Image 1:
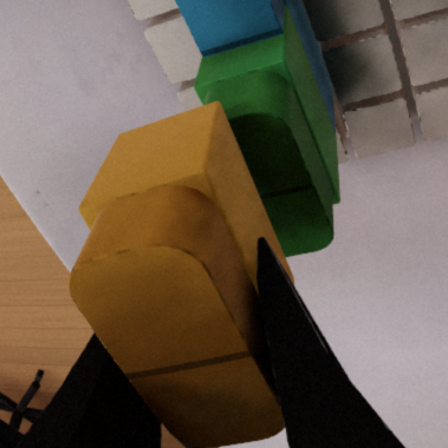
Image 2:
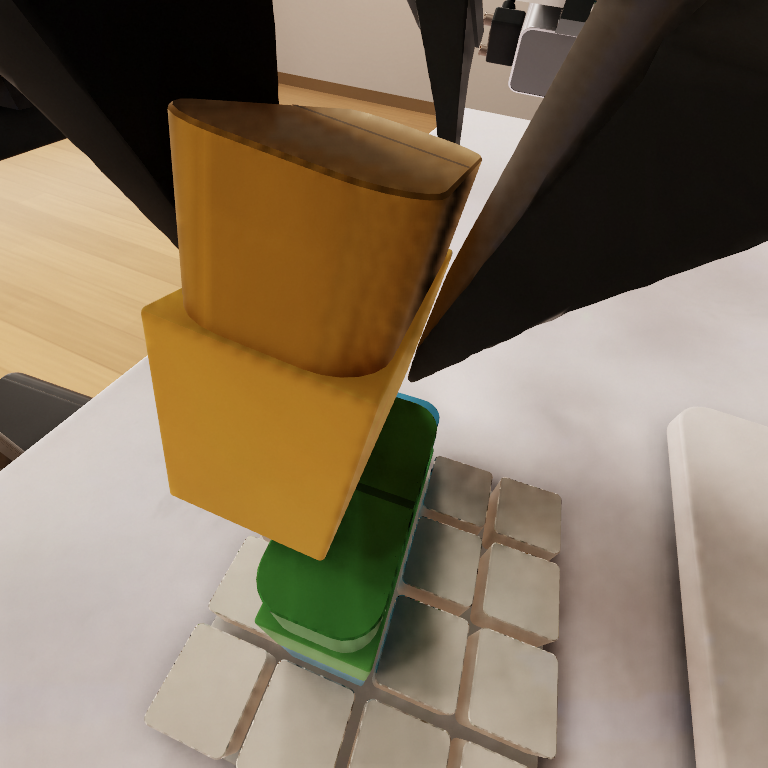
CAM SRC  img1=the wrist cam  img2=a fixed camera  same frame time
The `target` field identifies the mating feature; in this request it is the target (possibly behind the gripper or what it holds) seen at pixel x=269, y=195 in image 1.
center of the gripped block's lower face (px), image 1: (210, 212)
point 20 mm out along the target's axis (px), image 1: (265, 247)
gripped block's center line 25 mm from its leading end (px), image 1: (201, 267)
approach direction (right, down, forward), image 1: [0.09, -0.60, 0.80]
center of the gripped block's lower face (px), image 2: (318, 416)
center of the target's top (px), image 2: (360, 486)
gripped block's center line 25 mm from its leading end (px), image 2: (337, 327)
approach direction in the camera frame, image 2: [-0.07, 0.65, 0.75]
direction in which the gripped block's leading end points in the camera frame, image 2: [-0.25, 0.75, 0.62]
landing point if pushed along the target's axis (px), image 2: (321, 441)
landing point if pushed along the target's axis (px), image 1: (215, 185)

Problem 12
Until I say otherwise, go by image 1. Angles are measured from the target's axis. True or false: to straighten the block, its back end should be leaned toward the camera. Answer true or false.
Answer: false

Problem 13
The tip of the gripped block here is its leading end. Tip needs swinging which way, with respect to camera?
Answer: Toward the camera.

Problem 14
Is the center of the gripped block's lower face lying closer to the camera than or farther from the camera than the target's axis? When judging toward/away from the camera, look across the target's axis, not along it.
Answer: closer

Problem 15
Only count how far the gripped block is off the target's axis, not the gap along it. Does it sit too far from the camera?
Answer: No.

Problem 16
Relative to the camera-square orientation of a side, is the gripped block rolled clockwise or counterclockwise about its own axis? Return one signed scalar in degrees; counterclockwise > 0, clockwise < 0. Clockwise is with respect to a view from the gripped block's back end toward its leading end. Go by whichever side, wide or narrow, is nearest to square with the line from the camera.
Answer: 30.2
